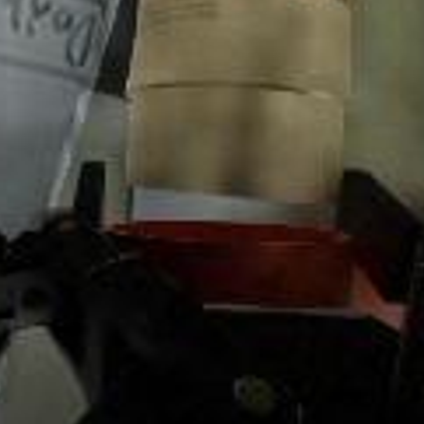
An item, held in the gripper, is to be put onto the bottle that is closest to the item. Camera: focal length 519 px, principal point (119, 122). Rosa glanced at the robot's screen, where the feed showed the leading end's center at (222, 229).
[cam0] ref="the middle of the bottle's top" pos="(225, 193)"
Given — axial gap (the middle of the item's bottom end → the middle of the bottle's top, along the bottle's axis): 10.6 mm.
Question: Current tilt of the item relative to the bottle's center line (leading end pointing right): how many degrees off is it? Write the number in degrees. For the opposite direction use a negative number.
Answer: -3.6
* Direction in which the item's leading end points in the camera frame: [0.02, -0.99, 0.11]
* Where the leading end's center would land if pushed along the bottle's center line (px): (224, 194)
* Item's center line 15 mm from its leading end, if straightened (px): (219, 278)
